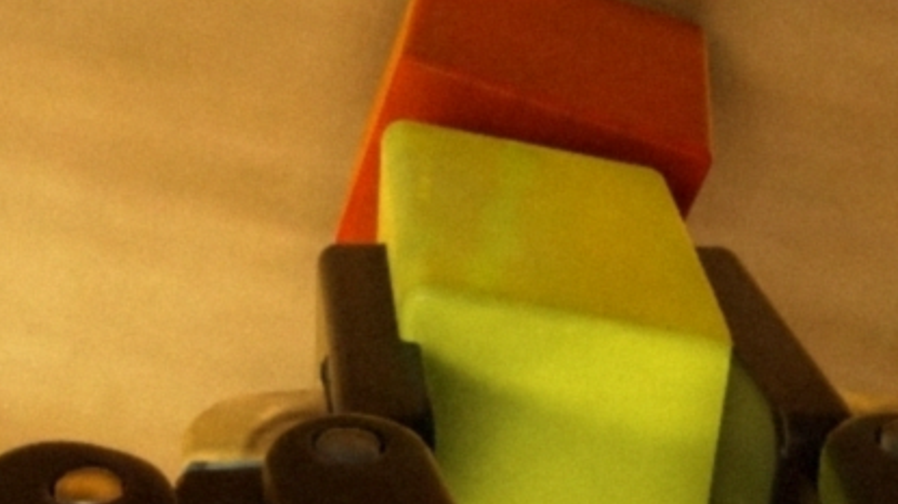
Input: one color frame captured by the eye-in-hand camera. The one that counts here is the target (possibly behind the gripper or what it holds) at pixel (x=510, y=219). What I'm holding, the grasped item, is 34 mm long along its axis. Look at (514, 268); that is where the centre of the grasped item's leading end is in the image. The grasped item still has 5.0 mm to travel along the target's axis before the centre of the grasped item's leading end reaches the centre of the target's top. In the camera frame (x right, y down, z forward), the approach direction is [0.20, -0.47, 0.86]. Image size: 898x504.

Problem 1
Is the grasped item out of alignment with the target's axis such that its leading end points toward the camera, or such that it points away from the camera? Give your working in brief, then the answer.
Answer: Leading end at (514, 268)
30 mm back along its center line: (556, 437)
If it were straight, that would be at (492, 446)
The difference has a component of 14.8 px toward the camera
At about 9.37 px/mm, that's 14.8 / 9.37 = 1.6 mm
Its back end leans asin(1.6 / 30) = 3° that way, so its leading end points away from the camera
=> away

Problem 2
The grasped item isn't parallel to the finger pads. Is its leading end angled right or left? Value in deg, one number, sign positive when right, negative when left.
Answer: 2

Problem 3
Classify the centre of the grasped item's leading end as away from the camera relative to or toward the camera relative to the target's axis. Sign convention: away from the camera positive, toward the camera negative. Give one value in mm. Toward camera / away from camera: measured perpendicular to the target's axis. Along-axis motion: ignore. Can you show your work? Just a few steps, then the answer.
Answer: Leading end at (514, 268), target at (510, 219)
Gap along the axis ≈ 5.0 mm
Pushed straight on, it lands at (517, 243)
Its miss has a component of 22.2 px away from the camera
Scale that way ≈ 8.39 px/mm
Offset = 22.2 / 8.39 = 2.6 mm
=> 2.6

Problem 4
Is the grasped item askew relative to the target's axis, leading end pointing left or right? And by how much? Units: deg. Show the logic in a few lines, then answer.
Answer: Leading end at (514, 268)
30 mm back along its center line: (556, 437)
If it were straight, that would be at (492, 446)
The difference has a component of 61.7 px right
At about 11.77 px/mm, that's 61.7 / 11.77 = 5.2 mm
Its back end leans asin(5.2 / 30) = 10° that way, so its leading end points left
=> 10 deg left
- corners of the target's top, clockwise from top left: (401, 49), (718, 157), (611, 378), (319, 277)
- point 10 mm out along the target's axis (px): (504, 270)
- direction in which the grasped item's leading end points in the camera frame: [0.02, -0.44, 0.90]
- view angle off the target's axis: 30 deg
